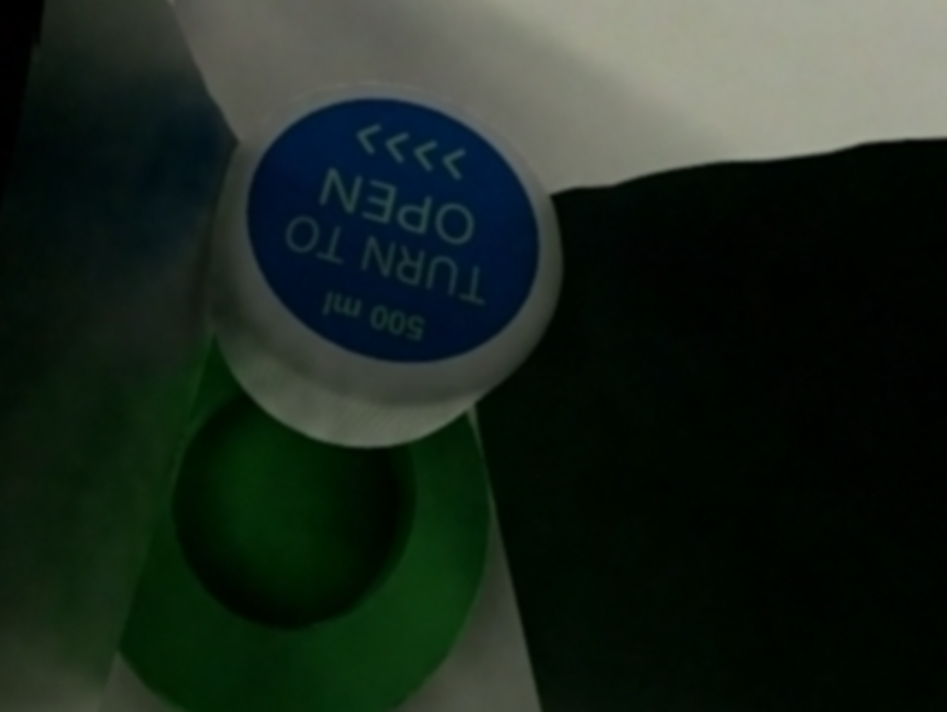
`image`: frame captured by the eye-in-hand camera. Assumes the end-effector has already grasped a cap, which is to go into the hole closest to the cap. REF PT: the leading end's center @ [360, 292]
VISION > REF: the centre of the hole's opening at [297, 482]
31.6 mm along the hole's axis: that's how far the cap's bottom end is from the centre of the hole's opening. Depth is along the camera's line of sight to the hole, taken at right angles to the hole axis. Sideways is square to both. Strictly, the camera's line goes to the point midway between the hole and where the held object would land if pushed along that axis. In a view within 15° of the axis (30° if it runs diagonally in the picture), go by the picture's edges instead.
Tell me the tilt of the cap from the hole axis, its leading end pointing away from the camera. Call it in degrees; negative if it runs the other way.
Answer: 3
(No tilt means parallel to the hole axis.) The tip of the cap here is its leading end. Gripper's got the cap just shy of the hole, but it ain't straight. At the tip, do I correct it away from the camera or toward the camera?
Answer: Toward
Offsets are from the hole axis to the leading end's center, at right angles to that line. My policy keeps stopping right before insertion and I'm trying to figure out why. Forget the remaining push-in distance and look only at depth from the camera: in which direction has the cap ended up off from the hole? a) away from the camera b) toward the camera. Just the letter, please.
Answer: a
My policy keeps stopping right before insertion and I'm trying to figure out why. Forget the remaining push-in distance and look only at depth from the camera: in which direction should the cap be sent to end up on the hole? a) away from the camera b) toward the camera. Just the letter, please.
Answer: b
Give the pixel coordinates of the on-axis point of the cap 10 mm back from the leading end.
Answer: [380, 250]
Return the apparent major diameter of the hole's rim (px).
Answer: 265
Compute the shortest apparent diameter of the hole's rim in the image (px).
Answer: 244
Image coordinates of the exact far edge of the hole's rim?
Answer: [352, 379]
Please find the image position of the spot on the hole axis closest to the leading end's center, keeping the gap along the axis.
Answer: [339, 418]
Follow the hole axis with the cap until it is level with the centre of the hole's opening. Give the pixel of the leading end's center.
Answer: [315, 386]
